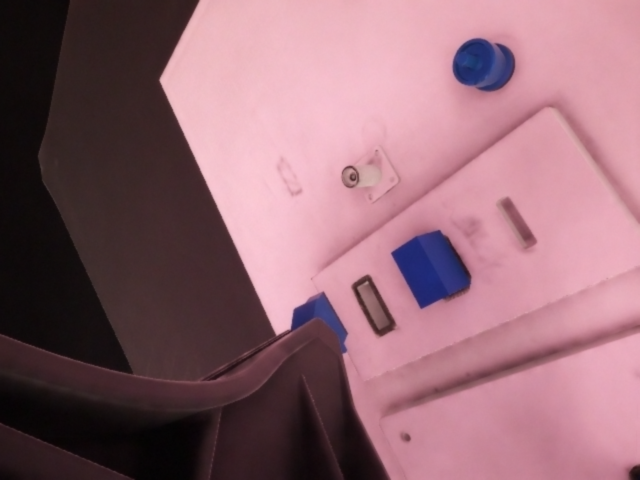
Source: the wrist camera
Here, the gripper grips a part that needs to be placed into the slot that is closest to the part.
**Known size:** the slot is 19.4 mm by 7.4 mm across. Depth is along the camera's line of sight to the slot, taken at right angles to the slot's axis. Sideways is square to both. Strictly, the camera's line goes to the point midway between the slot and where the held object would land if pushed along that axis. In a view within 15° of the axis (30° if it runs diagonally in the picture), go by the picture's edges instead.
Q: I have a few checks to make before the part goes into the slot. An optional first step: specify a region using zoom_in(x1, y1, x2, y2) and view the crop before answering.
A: zoom_in(290, 240, 420, 370)
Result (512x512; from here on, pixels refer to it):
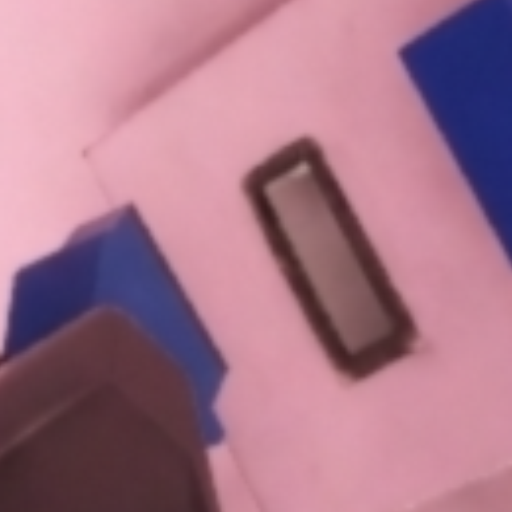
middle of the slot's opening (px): (325, 259)
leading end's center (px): (152, 298)
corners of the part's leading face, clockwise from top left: (75, 227), (132, 201), (229, 369), (171, 392)
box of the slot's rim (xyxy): [258, 159, 396, 359]
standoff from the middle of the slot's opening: 23.2 mm
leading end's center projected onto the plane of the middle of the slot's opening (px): (301, 237)
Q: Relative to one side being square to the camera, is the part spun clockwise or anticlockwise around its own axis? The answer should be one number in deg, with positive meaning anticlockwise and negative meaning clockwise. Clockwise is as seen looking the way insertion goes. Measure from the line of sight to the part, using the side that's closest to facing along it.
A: -33
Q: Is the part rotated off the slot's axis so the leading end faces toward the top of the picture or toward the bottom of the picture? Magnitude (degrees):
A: 18° up
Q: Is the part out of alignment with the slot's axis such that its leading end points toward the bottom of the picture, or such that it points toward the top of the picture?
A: up
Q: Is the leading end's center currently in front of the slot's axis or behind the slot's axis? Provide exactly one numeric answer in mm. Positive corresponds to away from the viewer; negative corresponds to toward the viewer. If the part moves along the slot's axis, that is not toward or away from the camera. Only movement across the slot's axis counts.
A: 1.8
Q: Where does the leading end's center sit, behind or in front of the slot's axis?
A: behind
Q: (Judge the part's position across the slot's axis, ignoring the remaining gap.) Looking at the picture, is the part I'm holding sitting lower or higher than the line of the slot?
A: higher
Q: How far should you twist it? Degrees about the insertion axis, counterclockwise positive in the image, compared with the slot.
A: +9
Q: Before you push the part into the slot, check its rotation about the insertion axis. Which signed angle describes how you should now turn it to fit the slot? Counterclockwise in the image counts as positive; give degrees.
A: +9°
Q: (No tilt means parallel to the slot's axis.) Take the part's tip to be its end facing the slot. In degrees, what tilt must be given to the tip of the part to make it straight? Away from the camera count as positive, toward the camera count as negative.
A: -21°
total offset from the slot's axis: 3.4 mm
